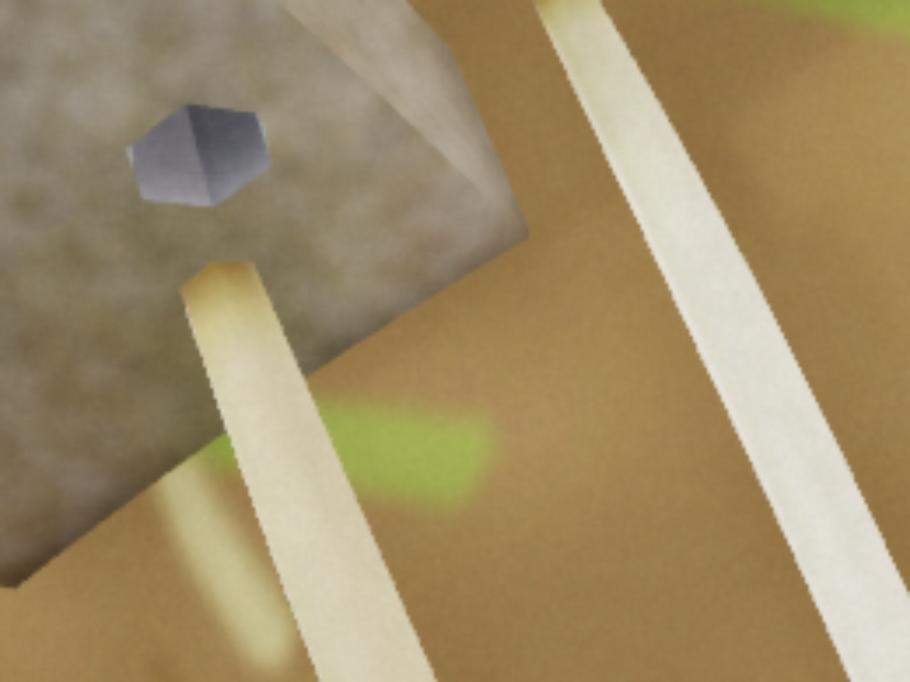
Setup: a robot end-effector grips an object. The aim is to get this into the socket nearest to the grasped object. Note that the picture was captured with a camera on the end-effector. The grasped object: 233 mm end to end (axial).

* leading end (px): (218, 287)
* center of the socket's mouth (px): (200, 157)
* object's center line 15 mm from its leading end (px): (323, 533)
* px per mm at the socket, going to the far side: 12.8
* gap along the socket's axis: 11.3 mm
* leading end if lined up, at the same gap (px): (240, 307)
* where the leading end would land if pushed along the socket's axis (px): (180, 135)
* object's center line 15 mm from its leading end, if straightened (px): (289, 543)

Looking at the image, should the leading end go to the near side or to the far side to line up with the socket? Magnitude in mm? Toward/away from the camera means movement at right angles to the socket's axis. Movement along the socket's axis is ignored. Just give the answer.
far side, 2.0 mm

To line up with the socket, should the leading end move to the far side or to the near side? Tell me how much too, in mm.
far side, 2.0 mm

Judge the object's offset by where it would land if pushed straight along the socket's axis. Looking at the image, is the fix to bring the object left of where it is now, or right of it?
The fix is to bring it right.

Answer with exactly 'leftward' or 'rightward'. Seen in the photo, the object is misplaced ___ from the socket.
leftward
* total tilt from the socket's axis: 6°
